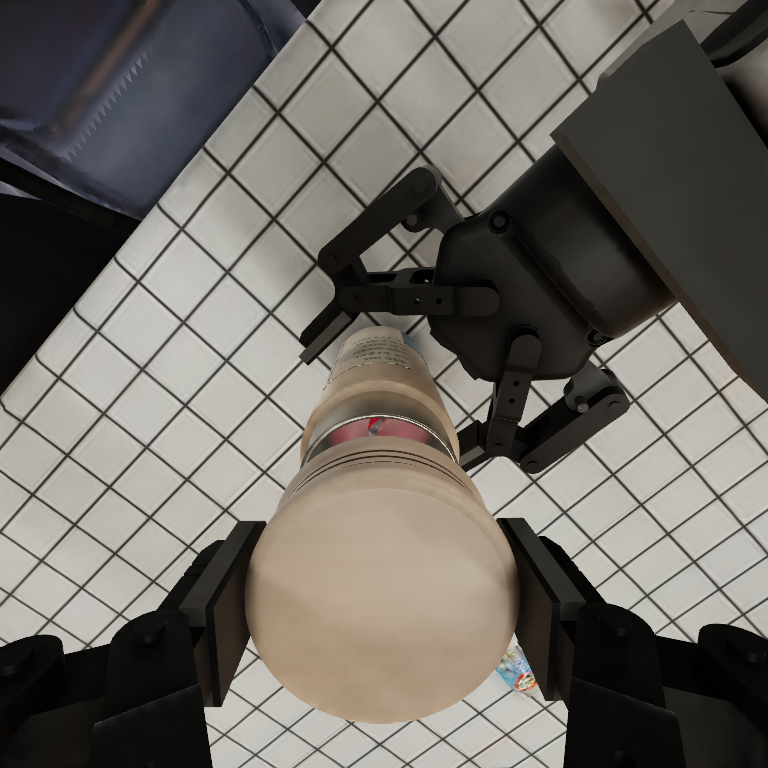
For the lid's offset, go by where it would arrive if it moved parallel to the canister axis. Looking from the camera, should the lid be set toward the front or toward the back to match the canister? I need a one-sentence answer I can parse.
It should be set toward the front.
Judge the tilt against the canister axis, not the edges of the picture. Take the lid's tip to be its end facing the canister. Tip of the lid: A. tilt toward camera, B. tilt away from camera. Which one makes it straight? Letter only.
A
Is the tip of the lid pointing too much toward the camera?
No
